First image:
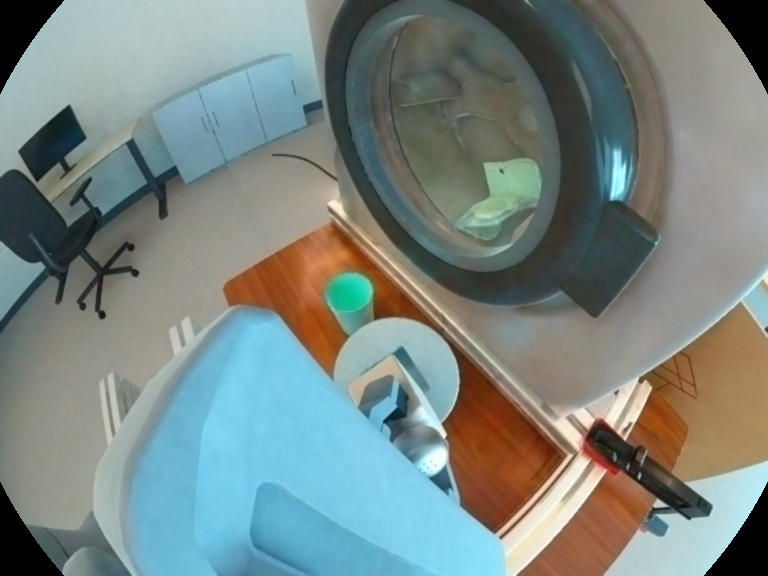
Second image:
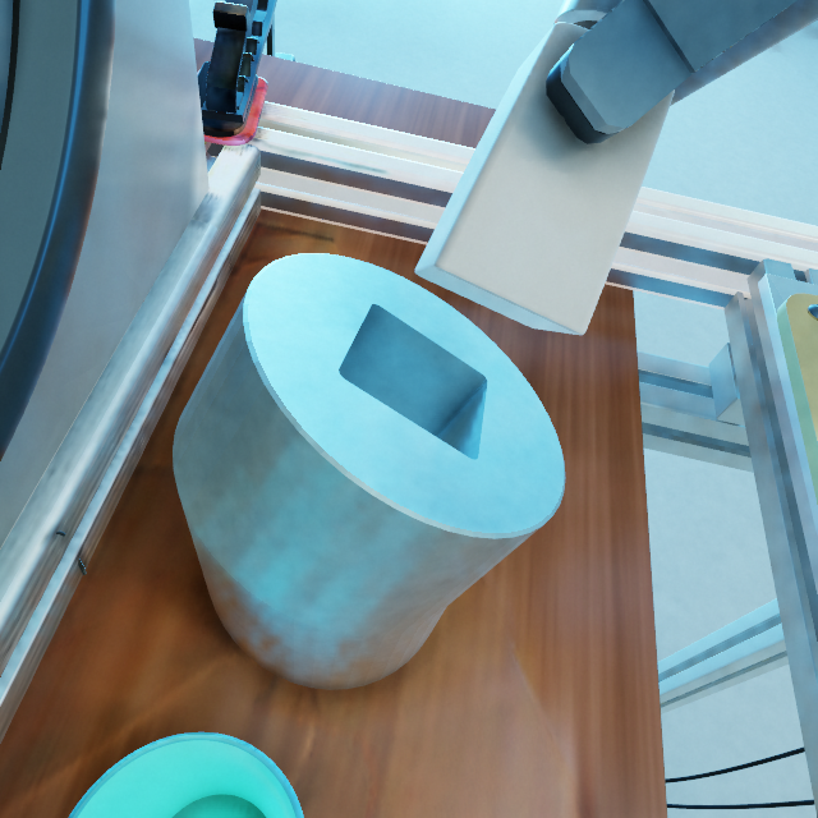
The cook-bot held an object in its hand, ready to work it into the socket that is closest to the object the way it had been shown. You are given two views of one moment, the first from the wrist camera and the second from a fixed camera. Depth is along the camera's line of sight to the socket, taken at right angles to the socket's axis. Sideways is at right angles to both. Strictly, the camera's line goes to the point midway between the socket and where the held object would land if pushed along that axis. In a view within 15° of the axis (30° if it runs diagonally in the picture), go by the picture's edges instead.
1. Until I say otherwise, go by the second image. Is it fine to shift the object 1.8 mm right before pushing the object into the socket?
Not yet. That move goes the wrong way. Tilt the object's back end 15° right and 27° closer to the camera, pivoting on its leading end. Twist it 2° clockwise, as seen from its back end. Move the object 1.8 mm left. Then push it straight in.
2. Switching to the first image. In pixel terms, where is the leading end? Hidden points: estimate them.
(385, 388)
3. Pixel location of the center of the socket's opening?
(394, 381)
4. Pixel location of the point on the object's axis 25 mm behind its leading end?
(395, 408)
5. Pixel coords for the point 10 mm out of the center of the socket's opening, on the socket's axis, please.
(392, 383)
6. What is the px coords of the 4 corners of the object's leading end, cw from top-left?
(346, 386), (392, 352), (421, 389), (378, 420)
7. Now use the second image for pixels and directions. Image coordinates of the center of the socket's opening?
(421, 376)
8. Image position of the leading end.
(490, 302)
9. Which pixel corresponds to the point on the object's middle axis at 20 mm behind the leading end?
(526, 222)
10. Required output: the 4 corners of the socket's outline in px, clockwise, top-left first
(373, 301), (488, 377), (477, 462), (336, 373)
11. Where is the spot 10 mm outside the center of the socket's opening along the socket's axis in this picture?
(443, 349)
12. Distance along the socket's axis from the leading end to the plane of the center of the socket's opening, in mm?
27.3 mm
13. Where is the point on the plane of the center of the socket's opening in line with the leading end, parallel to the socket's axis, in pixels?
(427, 380)
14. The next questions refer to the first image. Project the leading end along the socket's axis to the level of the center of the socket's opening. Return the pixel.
(391, 382)
